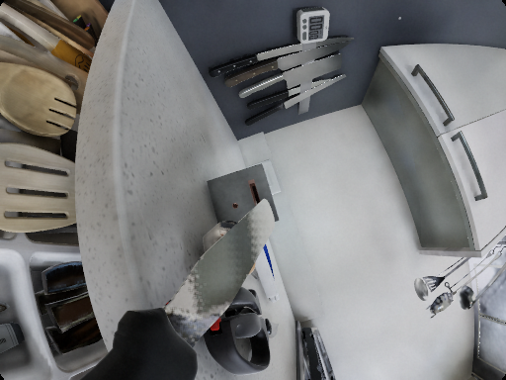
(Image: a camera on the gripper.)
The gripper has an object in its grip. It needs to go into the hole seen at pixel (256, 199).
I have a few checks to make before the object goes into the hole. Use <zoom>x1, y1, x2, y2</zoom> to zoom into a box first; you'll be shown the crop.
<zoom>190, 140, 310, 260</zoom>
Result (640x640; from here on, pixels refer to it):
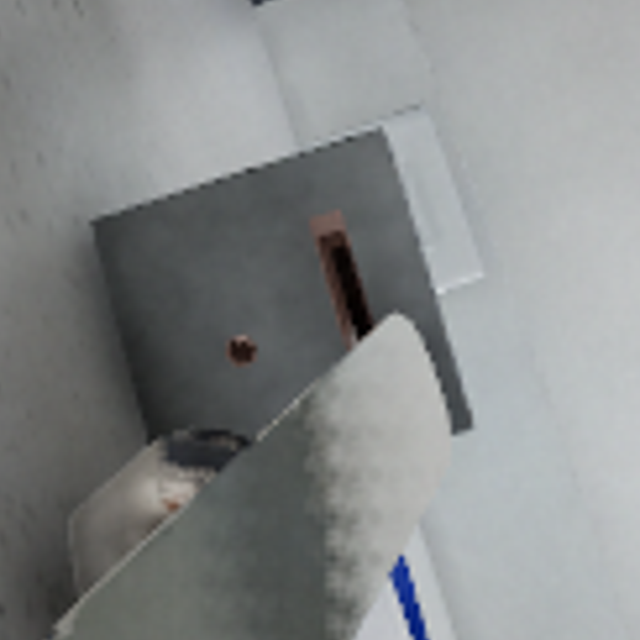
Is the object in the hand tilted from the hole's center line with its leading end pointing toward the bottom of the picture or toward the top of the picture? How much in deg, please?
Up, 18 deg
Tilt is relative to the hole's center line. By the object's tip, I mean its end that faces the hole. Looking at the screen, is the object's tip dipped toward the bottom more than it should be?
No
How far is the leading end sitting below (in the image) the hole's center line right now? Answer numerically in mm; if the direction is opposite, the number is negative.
10.1
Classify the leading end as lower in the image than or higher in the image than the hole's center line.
Lower
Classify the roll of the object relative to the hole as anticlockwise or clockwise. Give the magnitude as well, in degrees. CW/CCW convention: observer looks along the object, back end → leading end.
Anticlockwise, 1 deg
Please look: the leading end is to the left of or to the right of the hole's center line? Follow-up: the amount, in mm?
Right, 14.4 mm
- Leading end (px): [432, 371]
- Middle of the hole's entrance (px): [354, 317]
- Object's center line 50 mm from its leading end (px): [351, 485]
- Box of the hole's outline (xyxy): [316, 228, 393, 406]
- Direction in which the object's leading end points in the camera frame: [0.29, -0.22, 0.93]
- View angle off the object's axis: 22 deg
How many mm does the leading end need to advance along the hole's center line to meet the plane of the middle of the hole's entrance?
Hard to tell when looking along the axis: probably 0 to 17 mm. A side view would settle it.
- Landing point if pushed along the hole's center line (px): [434, 372]
